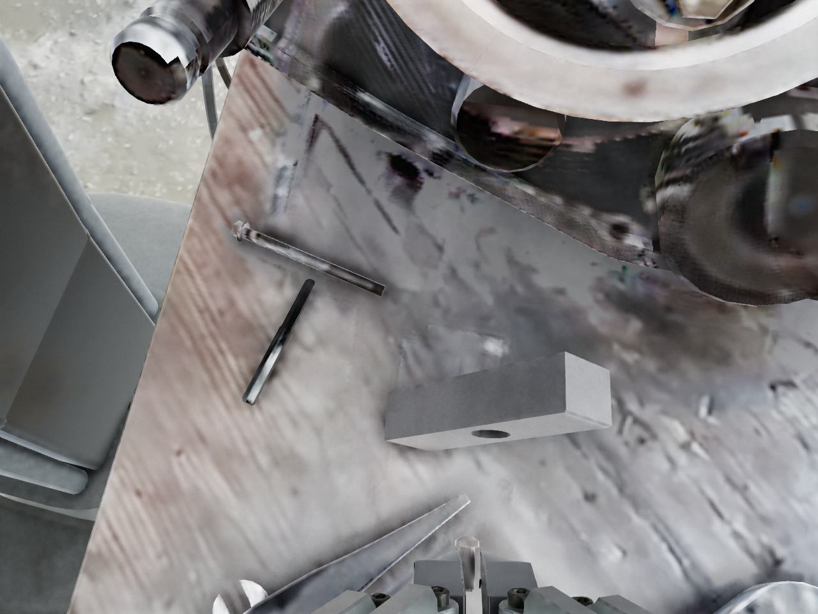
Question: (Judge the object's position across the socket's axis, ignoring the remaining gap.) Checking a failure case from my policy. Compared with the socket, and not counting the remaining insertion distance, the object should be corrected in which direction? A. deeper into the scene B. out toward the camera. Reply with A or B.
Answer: B

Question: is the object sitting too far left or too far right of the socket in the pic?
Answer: too far left

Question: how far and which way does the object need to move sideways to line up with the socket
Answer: 6.5 mm right
